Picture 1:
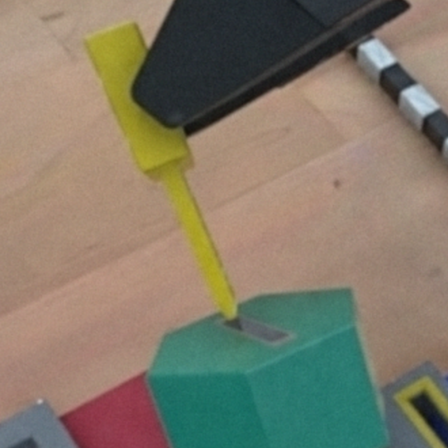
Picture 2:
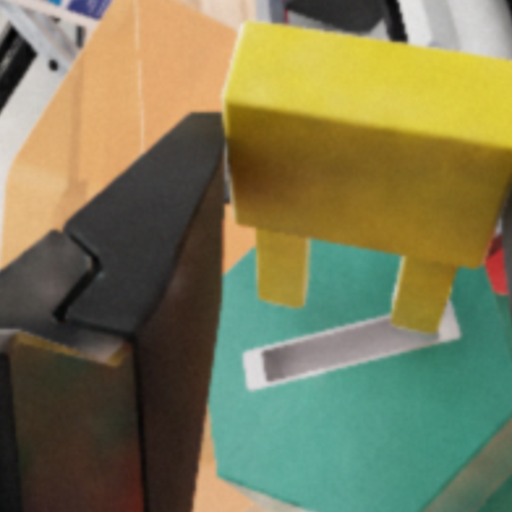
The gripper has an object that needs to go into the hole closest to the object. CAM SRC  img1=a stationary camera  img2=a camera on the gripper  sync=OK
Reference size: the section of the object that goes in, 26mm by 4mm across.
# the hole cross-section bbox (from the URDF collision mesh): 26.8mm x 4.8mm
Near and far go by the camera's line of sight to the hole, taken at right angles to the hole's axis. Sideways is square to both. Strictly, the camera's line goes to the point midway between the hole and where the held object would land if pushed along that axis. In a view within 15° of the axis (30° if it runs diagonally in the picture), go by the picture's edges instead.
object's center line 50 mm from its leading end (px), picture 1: (138, 93)
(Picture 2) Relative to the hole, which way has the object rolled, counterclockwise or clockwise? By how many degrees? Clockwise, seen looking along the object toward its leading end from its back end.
clockwise, 21°
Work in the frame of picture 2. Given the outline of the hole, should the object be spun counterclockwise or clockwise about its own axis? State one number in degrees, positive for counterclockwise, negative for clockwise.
21
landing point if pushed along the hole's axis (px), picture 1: (238, 333)
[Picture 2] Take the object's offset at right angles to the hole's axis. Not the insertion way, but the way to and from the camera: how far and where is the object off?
3 mm too far from the camera
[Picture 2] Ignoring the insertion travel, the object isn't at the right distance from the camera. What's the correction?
Bring it closer to the camera.
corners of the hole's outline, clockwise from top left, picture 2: (261, 351), (432, 307), (441, 338), (266, 383)
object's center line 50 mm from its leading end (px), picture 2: (370, 135)
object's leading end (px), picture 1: (233, 315)
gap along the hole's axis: 4 mm
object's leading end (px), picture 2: (347, 313)
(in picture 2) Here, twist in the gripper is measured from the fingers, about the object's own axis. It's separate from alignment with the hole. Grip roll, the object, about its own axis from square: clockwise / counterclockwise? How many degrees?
clockwise, 10°
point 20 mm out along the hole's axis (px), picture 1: (226, 242)
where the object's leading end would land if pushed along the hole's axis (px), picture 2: (352, 322)
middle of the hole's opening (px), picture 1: (253, 328)
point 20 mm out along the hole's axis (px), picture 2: (321, 299)
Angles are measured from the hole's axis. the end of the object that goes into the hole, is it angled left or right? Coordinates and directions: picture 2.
left
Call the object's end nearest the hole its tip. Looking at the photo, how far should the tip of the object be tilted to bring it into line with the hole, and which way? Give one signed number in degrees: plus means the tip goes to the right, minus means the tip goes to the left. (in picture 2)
13°
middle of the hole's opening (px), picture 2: (349, 345)
